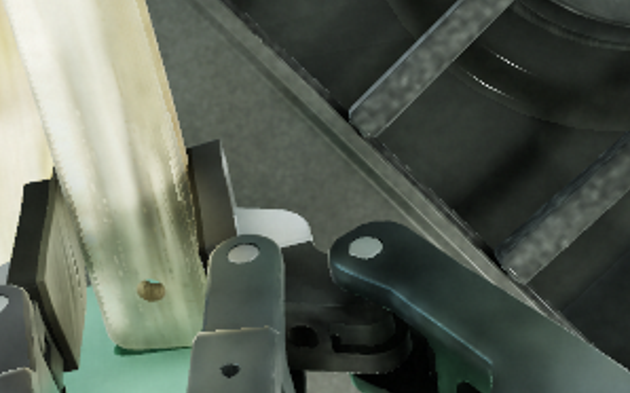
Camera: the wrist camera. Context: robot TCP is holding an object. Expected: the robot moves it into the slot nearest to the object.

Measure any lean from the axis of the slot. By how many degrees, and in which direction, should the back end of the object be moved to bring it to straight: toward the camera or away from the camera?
14°, away from the camera
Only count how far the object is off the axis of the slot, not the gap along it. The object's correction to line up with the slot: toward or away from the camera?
Away
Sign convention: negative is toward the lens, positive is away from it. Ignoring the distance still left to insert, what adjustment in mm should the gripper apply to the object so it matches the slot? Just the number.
1.5
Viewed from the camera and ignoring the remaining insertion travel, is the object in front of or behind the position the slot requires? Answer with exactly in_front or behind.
in_front
